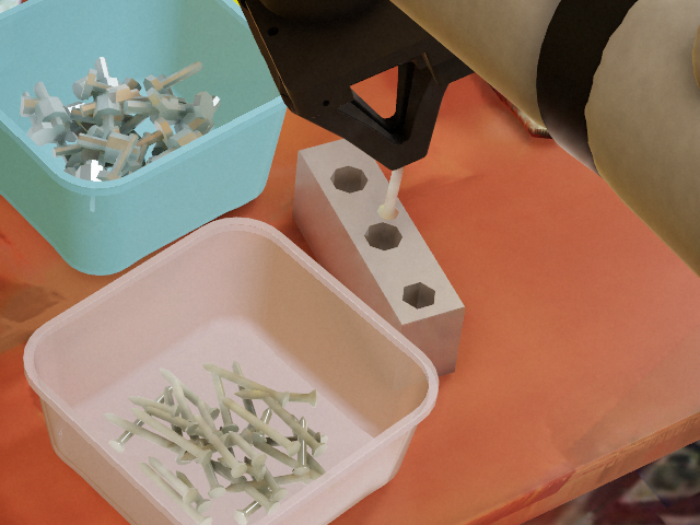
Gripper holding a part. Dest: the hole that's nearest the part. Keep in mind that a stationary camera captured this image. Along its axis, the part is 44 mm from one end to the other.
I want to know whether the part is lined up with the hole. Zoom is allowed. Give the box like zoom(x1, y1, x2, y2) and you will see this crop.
zoom(290, 140, 440, 290)
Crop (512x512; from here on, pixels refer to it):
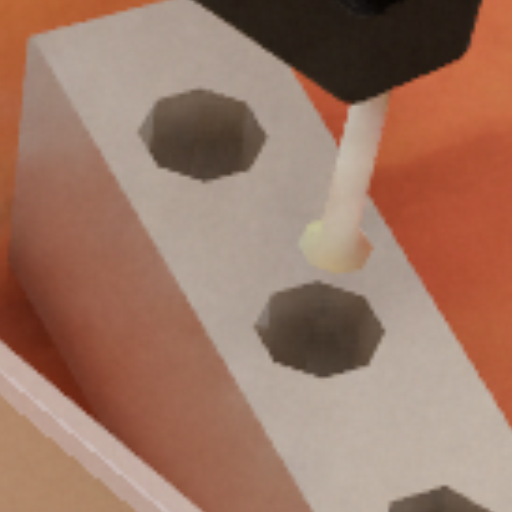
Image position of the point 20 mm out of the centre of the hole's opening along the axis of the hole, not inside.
[336, 203]
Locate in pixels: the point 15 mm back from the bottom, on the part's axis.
[358, 150]
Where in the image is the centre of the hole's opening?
[319, 329]
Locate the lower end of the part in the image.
[333, 255]
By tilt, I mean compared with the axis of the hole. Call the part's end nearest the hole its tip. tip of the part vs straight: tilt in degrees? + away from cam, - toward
-6°
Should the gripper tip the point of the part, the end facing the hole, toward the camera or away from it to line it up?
Away from it
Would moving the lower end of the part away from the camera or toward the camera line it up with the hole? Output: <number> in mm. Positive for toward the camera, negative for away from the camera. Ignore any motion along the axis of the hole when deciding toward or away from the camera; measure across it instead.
-2.5
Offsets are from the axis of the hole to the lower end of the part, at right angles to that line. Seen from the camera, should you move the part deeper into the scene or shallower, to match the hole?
Deeper
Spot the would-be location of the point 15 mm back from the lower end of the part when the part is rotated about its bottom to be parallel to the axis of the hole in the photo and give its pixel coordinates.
[345, 158]
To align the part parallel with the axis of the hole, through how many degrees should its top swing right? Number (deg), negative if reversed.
-5
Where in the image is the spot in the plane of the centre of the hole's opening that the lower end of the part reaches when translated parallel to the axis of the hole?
[321, 347]
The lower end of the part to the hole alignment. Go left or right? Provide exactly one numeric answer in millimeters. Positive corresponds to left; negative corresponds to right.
0.4
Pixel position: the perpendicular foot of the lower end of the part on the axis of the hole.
[331, 237]
